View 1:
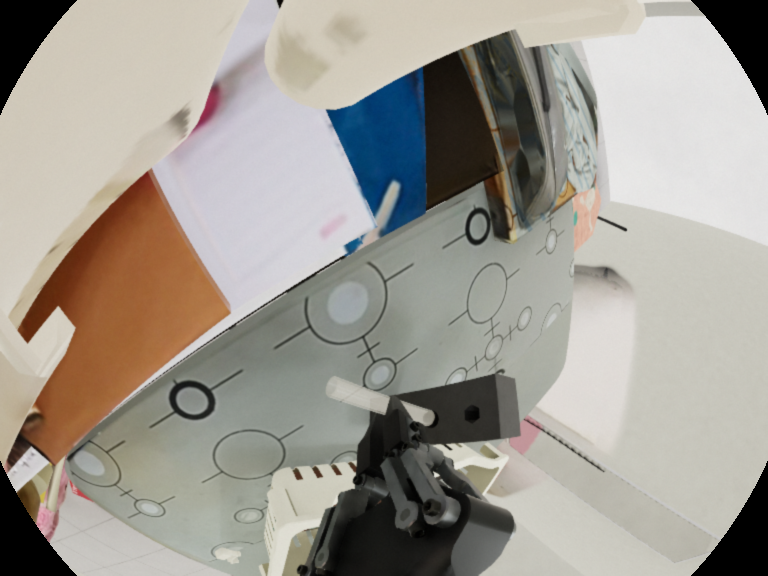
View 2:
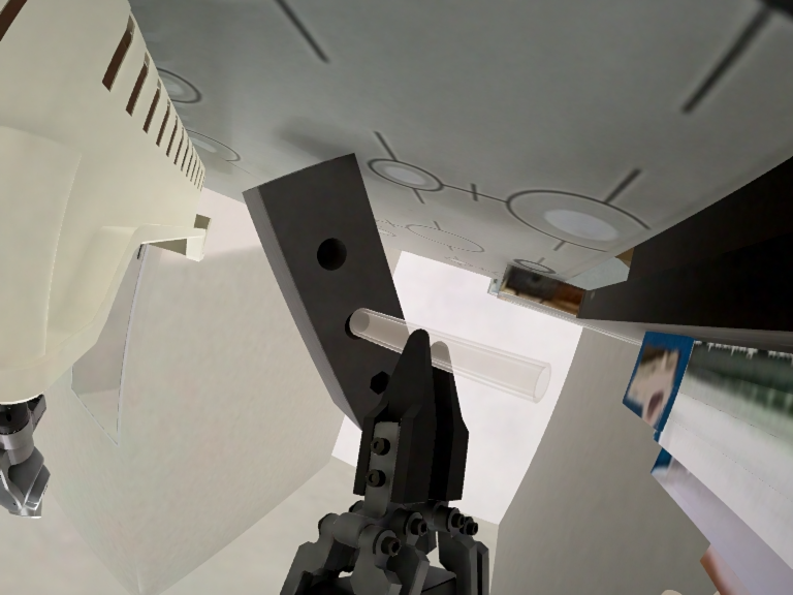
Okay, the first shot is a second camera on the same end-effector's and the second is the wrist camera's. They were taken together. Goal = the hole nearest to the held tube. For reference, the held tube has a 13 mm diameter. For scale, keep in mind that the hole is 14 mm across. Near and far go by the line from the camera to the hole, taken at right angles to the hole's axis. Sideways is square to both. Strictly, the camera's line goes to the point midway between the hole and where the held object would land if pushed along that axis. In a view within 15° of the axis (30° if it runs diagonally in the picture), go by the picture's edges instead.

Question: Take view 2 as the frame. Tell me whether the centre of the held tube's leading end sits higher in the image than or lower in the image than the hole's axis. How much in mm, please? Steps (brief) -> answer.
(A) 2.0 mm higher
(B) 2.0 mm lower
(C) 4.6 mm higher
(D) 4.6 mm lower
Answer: Leading end at (361, 322), hole at (358, 325)
Gap along the axis ≈ 2.0 mm
Pushed straight in, it lands at (358, 320)
Its miss has a component of 4.3 px toward the top of the picture
Scale that way ≈ 2.16 px/mm
Offset = 4.3 / 2.16 = 2.0 mm
So: A

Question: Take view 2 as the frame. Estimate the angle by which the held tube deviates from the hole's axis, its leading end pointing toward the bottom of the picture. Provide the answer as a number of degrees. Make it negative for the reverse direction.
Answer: 6
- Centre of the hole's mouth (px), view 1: (431, 419)
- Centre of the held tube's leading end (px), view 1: (427, 418)
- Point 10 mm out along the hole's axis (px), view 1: (422, 418)
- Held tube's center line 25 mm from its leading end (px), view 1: (405, 411)
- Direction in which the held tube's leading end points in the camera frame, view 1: [0.72, 0.48, 0.51]
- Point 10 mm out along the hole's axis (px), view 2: (369, 331)
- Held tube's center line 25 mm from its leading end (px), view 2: (398, 335)
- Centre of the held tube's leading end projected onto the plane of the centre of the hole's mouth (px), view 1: (429, 418)
